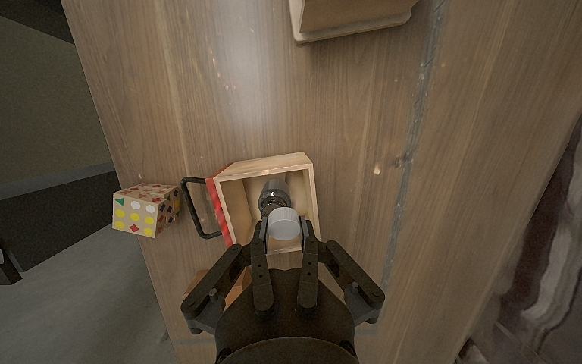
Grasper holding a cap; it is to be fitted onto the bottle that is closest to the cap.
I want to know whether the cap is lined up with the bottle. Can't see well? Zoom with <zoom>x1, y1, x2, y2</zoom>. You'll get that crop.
<zoom>230, 170, 330, 270</zoom>
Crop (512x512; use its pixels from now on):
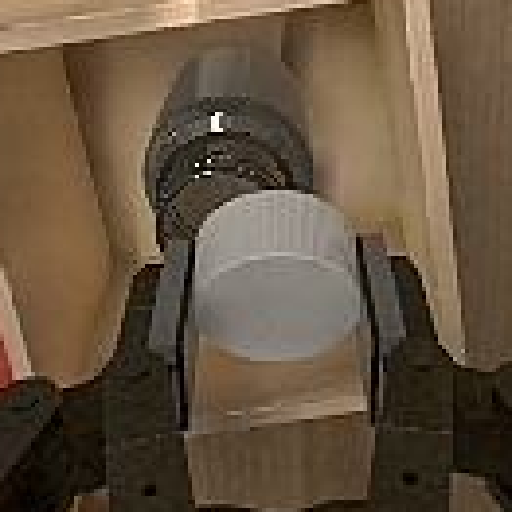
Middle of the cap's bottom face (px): (276, 246)
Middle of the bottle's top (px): (223, 230)
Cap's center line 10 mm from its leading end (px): (276, 280)
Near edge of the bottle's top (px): (225, 168)
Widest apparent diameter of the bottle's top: 138 px
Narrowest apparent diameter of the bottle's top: 121 px
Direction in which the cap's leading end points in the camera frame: [-0.05, -0.60, 0.80]
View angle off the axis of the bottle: 29°
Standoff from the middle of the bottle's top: 7.3 mm
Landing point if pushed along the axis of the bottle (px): (276, 230)
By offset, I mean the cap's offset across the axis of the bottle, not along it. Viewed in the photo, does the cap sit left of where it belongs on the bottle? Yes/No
No
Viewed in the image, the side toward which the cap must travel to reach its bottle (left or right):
Left
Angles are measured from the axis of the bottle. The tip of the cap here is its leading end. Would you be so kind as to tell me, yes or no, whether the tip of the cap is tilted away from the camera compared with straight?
No
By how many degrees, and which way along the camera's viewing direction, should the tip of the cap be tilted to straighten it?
19° away from the camera
